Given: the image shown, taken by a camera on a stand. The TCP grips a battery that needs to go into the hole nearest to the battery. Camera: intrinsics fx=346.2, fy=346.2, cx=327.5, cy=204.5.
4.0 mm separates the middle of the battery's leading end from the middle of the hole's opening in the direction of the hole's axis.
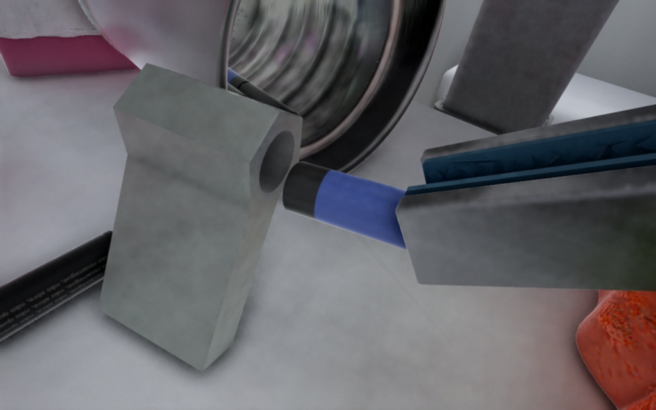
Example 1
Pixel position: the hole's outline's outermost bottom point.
(265, 193)

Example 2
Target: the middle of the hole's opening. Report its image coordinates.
(277, 162)

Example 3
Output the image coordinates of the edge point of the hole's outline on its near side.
(264, 155)

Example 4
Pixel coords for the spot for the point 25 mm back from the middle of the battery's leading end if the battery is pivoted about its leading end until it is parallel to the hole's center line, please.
(373, 219)

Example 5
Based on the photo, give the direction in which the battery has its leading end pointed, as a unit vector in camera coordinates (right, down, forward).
[-0.91, -0.29, 0.28]

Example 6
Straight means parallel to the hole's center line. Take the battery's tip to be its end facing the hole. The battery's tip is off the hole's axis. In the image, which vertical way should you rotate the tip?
Up

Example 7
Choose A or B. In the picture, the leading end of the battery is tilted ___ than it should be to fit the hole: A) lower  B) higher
A

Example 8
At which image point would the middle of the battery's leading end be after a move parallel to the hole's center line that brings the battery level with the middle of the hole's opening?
(277, 179)

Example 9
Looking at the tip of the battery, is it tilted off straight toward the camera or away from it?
Away

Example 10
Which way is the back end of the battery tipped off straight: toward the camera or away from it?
The back end is tipped toward the camera.

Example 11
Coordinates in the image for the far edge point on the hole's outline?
(289, 167)

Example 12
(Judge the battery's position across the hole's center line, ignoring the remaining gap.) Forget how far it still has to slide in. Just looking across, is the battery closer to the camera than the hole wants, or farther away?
farther away

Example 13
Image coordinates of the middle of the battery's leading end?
(289, 184)

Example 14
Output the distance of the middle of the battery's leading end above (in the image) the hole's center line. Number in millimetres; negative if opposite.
-4.3

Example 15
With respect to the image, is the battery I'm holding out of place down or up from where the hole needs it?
down
